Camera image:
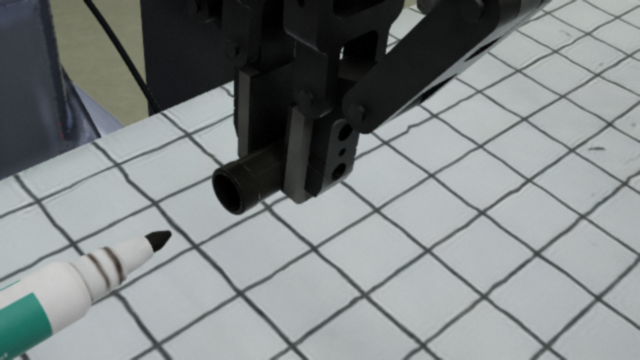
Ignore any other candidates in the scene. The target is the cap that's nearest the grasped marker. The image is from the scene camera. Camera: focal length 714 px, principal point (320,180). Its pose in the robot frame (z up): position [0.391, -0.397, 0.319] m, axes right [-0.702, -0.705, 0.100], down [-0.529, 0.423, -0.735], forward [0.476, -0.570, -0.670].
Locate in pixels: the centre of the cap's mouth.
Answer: (227,192)

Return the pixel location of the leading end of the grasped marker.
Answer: (170,232)

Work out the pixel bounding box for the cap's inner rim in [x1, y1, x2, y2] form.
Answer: [214, 173, 240, 211]

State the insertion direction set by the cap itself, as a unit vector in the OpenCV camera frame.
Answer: [0.70, -0.41, 0.58]

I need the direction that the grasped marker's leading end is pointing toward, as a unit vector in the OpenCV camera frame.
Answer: [0.70, -0.42, 0.58]

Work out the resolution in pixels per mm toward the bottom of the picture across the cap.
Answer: 3.2

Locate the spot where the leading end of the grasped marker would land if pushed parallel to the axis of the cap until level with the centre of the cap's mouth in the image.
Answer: (240,194)

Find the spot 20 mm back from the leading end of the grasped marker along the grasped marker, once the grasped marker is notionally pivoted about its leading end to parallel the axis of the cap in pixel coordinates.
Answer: (108,267)

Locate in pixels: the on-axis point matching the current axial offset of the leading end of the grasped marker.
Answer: (158,230)

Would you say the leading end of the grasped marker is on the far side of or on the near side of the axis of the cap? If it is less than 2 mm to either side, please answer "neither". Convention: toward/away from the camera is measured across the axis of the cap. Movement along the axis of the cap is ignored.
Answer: Near side

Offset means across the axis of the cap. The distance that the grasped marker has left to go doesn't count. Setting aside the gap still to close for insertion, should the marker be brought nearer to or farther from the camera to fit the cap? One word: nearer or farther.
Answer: farther

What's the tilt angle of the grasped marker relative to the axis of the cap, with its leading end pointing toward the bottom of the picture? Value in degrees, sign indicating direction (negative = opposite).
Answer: -0.3

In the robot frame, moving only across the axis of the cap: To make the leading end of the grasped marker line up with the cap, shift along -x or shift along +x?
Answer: +x

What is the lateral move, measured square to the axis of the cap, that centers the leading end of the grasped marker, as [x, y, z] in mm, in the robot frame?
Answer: [6.1, 0.1, -4.0]

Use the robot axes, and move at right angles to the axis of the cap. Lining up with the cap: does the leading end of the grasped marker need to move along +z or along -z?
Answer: -z

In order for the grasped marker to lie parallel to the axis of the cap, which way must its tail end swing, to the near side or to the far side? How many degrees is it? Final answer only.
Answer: 0.0°

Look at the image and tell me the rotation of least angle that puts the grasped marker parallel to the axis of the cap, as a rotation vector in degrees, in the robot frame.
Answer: [0, 0, 0]
